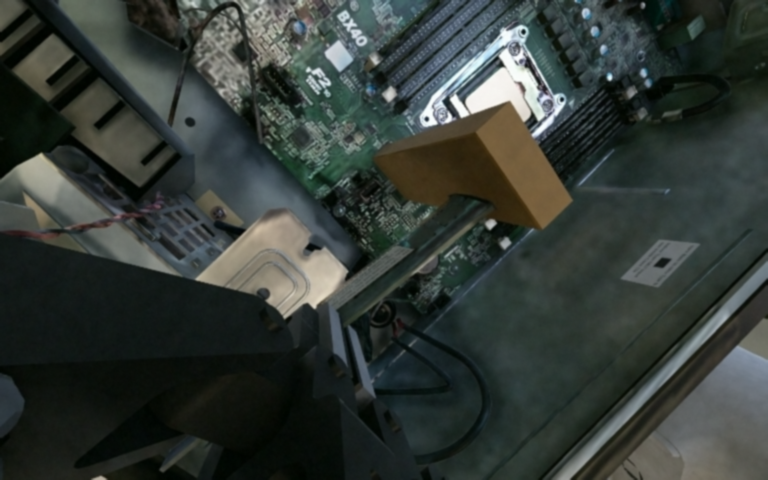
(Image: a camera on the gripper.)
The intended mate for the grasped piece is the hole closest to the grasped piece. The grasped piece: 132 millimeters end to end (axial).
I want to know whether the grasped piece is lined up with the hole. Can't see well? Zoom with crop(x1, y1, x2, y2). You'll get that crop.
crop(270, 50, 620, 400)
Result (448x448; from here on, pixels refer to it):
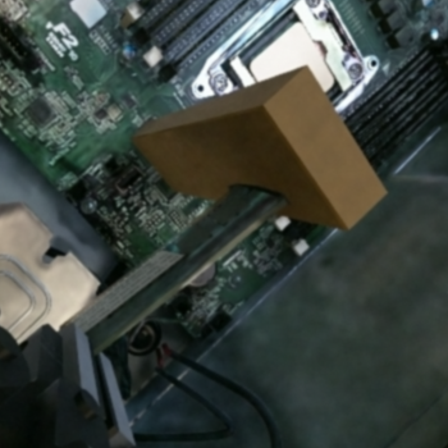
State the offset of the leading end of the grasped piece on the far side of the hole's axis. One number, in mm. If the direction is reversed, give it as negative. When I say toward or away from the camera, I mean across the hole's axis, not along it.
-23.9
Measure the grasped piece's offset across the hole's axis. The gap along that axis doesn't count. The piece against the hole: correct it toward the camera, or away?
away
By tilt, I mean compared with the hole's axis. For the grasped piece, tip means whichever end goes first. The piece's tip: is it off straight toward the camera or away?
Toward, by 4°.
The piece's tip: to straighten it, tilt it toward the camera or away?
Away, by 4°.
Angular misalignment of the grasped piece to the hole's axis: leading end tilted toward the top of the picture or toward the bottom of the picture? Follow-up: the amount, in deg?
5 degrees down
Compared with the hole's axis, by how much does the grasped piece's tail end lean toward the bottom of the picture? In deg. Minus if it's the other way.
-5
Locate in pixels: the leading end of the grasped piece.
(259, 192)
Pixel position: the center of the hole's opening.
(255, 194)
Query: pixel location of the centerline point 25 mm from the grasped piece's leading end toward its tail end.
(187, 249)
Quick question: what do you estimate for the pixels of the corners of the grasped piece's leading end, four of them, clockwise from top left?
(237, 183), (284, 198), (287, 203), (239, 187)
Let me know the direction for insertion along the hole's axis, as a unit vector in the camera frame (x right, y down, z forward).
[0.73, -0.68, 0.05]
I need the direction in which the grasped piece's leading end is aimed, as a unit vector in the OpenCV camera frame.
[0.78, -0.62, -0.03]
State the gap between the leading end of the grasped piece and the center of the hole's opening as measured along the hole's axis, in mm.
6.6
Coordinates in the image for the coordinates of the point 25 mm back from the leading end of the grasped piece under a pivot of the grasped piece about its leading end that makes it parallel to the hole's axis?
(192, 255)
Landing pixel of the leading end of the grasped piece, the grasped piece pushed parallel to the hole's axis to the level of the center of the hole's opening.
(276, 176)
